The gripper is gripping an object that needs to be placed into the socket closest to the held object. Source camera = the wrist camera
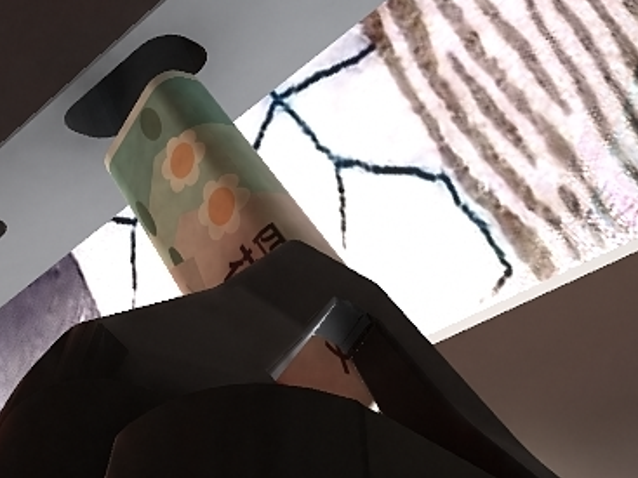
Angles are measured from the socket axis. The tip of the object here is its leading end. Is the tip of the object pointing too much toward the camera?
No

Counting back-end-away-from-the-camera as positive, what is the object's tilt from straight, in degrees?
-12 degrees

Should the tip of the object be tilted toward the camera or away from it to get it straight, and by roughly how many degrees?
Toward the camera, 12°

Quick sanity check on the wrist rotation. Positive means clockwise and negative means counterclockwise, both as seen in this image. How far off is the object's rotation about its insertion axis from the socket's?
-12°

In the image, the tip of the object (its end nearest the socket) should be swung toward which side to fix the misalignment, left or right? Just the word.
right
